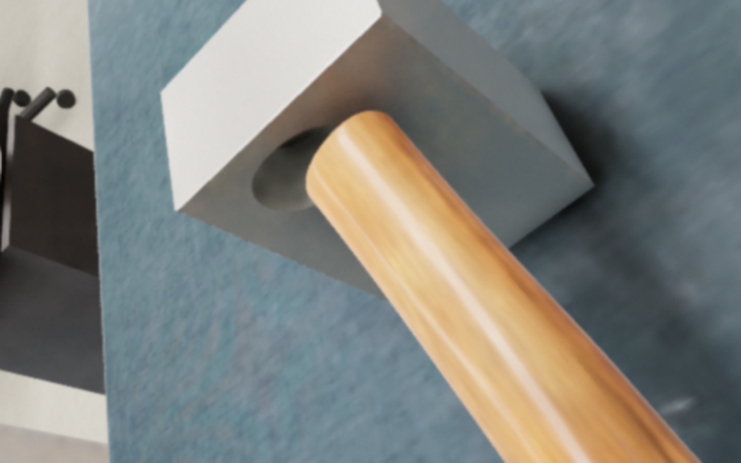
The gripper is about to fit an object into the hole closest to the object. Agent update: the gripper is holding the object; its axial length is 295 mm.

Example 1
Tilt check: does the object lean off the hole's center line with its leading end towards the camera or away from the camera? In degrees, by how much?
6 degrees away
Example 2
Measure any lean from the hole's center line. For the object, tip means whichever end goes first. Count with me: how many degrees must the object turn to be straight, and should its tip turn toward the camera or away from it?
6 degrees, toward the camera.
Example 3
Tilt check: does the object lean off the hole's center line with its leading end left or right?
Left
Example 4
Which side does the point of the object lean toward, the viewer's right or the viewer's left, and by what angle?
The viewer's left, 15°
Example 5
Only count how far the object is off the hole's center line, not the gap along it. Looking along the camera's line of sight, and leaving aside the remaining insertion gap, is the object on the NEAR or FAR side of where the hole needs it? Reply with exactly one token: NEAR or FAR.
NEAR
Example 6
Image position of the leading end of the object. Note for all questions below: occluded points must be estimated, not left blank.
(348, 155)
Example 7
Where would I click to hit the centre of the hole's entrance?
(308, 170)
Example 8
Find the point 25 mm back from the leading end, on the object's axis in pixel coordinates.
(396, 212)
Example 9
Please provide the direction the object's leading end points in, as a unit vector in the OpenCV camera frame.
[-0.48, -0.59, 0.65]
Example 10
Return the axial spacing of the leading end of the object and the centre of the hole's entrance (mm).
10.0
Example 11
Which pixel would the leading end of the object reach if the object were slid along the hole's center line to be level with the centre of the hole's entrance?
(339, 128)
